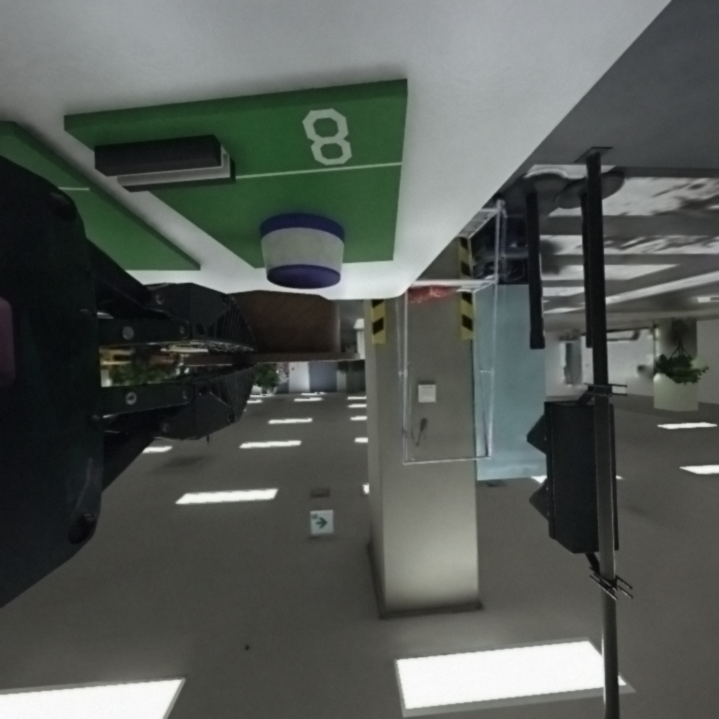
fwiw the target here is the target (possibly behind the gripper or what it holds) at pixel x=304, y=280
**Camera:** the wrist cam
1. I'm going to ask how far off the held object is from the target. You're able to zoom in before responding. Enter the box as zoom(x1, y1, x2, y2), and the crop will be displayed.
zoom(160, 200, 380, 420)
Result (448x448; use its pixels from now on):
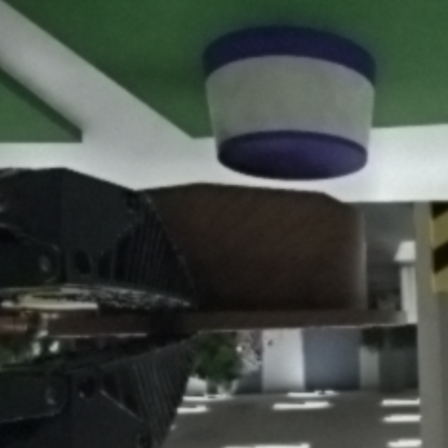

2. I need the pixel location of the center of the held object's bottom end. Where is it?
[232, 214]

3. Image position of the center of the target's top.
[293, 162]

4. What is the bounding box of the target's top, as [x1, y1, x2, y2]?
[217, 139, 366, 180]

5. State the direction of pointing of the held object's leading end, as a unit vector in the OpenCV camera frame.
[-0.04, -1.00, 0.00]

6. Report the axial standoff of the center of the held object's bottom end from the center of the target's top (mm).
17.3 mm

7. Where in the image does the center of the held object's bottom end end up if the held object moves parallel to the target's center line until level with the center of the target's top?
[231, 173]

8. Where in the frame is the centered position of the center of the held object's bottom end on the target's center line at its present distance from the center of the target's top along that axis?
[294, 205]

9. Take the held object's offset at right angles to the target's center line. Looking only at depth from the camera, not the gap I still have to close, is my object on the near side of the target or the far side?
It's on the far side.

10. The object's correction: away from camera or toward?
Toward the camera.

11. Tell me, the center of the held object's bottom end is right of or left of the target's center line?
left

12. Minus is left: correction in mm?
25.4 mm

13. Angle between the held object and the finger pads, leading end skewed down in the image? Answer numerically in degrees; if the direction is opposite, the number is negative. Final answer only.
-88
